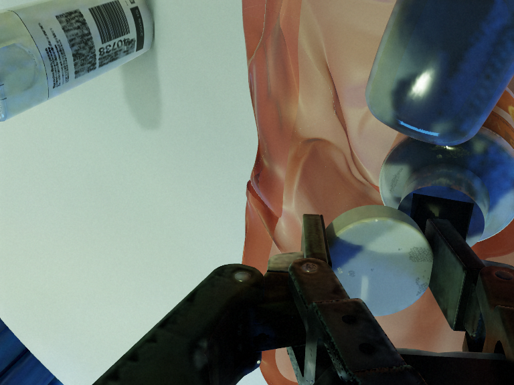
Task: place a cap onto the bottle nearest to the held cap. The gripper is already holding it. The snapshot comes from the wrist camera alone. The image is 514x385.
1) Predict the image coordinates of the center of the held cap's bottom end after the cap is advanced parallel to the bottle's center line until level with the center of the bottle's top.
(383, 222)

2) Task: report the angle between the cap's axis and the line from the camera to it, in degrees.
30°

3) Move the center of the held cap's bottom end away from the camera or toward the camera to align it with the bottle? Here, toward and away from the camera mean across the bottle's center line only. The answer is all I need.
Toward

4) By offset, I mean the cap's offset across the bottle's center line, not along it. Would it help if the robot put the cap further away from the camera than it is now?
No

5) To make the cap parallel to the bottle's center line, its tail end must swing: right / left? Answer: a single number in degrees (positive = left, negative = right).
+21

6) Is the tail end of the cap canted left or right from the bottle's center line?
Right

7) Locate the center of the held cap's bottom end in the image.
(370, 254)

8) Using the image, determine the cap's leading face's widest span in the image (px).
109 px

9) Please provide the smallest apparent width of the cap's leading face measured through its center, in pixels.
93 px

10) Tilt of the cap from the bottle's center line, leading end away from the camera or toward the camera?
Away

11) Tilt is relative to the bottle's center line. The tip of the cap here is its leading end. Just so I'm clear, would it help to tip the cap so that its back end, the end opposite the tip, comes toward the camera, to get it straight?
No

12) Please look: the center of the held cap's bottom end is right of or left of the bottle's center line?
Left

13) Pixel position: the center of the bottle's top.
(438, 221)

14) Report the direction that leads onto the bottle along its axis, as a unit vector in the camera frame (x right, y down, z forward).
[0.43, -0.52, 0.74]

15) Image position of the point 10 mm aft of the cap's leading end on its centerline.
(375, 268)

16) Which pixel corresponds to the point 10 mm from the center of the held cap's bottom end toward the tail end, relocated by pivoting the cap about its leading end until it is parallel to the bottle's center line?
(363, 271)
